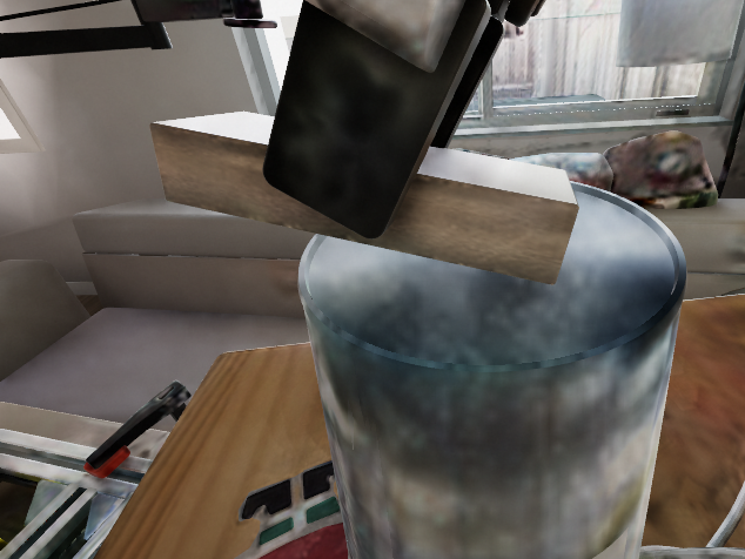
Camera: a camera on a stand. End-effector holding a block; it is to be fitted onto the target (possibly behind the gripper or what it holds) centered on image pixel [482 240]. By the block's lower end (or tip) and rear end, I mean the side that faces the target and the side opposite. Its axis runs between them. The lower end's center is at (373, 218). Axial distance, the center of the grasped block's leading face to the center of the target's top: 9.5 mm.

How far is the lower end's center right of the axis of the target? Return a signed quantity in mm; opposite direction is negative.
-24

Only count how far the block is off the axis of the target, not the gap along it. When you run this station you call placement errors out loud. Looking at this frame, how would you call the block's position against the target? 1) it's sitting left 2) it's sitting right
1

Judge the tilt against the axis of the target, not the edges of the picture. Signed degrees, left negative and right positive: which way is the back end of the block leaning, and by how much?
+12°

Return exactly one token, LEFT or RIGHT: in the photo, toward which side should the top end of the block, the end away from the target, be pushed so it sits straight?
LEFT

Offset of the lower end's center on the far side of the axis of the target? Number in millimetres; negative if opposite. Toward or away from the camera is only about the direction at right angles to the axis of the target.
-3

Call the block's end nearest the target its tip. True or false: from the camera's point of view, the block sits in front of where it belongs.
True

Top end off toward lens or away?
away

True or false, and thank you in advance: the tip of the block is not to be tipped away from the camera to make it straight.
False

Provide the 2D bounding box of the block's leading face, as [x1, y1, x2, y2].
[163, 172, 555, 287]

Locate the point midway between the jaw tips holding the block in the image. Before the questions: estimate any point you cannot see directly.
(361, 181)

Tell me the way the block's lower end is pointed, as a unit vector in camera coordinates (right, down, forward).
[-0.14, 0.88, 0.45]

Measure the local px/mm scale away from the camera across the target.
2.2

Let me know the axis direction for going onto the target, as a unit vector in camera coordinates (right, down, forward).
[0.07, 0.86, 0.51]

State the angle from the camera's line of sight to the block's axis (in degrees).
67 degrees

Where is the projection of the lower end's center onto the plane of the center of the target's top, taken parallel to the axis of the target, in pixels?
(380, 257)

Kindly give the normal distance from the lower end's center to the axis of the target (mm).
24 mm
